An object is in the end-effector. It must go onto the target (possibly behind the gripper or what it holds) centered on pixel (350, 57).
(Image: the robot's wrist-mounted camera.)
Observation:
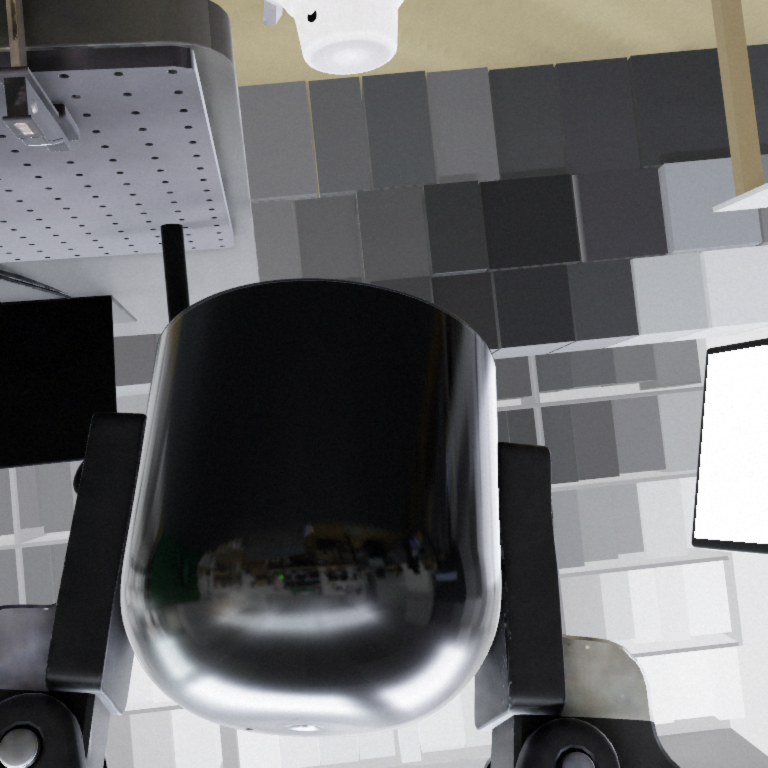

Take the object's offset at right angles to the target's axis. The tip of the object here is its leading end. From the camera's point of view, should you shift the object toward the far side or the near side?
The near side

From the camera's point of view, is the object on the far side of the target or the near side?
The far side

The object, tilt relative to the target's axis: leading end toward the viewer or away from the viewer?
Away

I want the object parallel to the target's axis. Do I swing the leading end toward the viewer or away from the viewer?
Toward

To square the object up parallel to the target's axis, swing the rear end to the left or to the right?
Right

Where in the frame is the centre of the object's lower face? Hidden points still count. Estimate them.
[327, 375]

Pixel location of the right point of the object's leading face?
[495, 377]

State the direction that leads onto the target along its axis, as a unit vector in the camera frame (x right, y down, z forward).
[-0.10, -0.99, 0.06]

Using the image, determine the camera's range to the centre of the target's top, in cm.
15.3 cm

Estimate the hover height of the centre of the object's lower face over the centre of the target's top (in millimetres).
50

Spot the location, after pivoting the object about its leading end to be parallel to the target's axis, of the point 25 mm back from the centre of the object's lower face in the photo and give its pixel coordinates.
[342, 534]

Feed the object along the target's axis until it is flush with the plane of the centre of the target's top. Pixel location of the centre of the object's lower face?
[296, 67]

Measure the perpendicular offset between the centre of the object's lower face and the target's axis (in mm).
9
